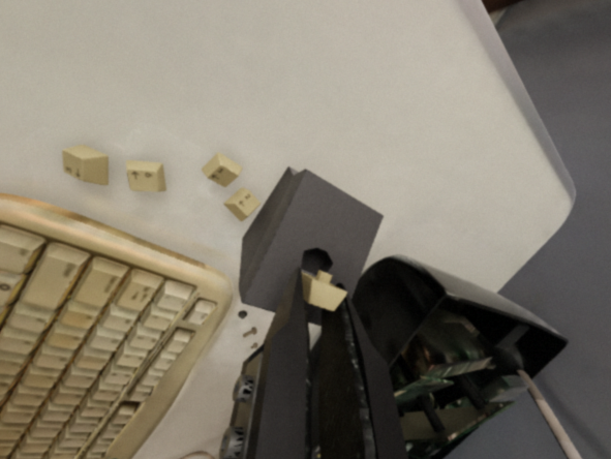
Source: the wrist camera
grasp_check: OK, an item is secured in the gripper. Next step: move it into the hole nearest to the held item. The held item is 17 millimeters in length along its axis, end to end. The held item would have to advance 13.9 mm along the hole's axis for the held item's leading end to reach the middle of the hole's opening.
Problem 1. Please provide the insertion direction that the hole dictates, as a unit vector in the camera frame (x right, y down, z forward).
[-0.43, -0.01, 0.90]

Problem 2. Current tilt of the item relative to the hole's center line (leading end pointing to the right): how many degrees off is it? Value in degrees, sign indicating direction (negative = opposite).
-1

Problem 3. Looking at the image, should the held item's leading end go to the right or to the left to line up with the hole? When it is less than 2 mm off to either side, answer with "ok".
right

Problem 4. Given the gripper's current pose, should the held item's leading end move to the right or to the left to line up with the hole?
right

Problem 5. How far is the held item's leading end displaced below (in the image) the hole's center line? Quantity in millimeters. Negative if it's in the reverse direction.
5.6

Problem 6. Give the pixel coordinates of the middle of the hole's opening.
[316, 262]

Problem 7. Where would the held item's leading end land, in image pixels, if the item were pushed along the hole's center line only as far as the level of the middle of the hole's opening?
[302, 274]

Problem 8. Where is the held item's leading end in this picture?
[312, 281]

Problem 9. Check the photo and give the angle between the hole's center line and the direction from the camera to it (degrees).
25°

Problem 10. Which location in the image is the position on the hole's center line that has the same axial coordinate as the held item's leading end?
[328, 267]

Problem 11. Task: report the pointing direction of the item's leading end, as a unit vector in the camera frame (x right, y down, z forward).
[-0.44, 0.01, 0.90]

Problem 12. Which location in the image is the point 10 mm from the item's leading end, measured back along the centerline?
[321, 287]
